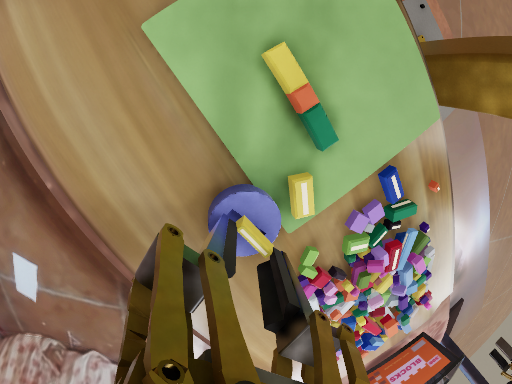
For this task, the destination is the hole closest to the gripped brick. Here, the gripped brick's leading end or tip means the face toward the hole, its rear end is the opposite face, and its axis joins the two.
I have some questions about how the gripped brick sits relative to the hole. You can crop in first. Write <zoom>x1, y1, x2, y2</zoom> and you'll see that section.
<zoom>210, 160, 310, 260</zoom>
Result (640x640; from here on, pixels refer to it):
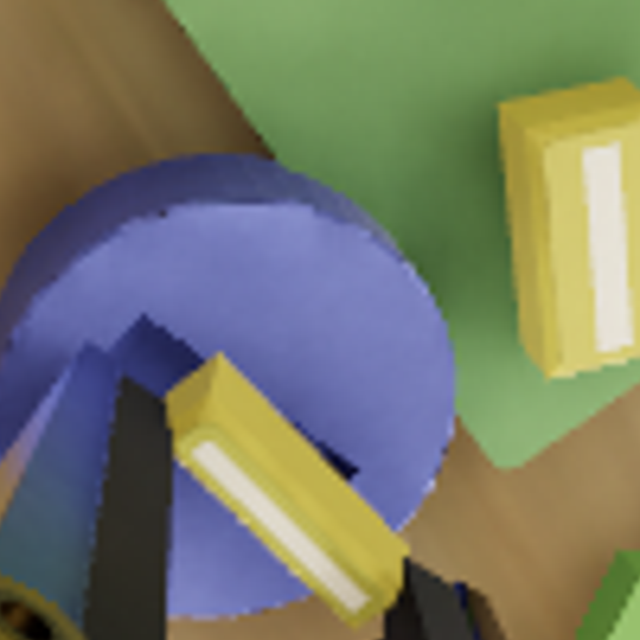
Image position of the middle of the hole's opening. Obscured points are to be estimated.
(229, 423)
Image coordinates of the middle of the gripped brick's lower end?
(290, 472)
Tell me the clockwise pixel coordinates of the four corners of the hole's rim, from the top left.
(142, 313), (360, 470), (308, 524), (89, 373)
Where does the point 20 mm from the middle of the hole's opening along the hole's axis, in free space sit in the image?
(262, 515)
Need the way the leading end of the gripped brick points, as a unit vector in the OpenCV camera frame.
[0.06, -0.35, 0.93]
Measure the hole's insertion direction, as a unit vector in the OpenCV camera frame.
[-0.20, -0.35, 0.92]
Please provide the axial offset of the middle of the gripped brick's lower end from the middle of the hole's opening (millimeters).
6 mm
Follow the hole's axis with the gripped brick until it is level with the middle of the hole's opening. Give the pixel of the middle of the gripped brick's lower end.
(280, 448)
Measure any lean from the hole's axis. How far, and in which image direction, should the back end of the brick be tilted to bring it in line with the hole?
14.6° to the right
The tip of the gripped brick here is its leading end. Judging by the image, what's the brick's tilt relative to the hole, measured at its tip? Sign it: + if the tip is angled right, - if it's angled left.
14.6°
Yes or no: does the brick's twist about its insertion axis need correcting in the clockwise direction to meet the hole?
No
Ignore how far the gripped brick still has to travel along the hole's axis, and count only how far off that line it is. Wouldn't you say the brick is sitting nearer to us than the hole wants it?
No
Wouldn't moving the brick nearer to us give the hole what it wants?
Yes
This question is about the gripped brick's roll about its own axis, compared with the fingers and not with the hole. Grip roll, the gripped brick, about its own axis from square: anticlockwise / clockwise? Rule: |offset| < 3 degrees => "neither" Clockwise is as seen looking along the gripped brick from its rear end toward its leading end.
clockwise
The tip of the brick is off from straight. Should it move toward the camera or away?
toward
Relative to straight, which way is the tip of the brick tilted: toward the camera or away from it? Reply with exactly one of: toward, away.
away
